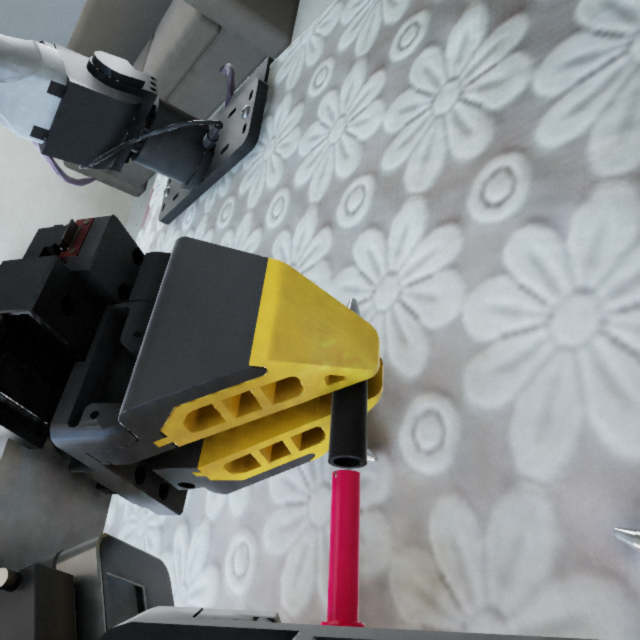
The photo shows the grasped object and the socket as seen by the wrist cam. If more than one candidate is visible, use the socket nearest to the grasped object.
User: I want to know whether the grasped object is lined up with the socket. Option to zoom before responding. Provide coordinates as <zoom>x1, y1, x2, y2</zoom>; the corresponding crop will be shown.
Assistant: <zoom>290, 430, 450, 590</zoom>
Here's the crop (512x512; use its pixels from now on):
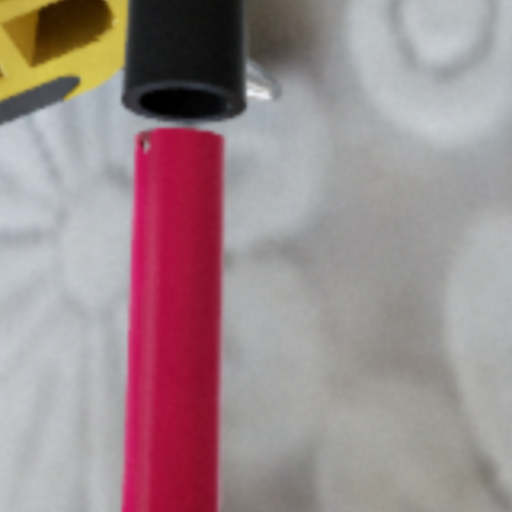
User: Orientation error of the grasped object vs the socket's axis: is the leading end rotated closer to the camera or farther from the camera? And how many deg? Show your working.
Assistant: If it were straight, the grasped object would be seen about 71° from end-on
It's seen about 79° from end-on
Its rear end leans 79 - 71 = 8° farther from the camera, so its leading end points closer to the camera
Answer: Closer, 8°
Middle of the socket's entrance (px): (183, 103)
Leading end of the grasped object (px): (180, 137)
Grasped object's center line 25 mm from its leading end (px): (172, 467)
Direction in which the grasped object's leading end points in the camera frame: [0.05, -0.89, 0.46]
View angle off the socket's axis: 70°
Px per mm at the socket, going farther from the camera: 4.1
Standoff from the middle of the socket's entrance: 3.1 mm
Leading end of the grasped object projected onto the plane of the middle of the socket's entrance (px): (181, 102)
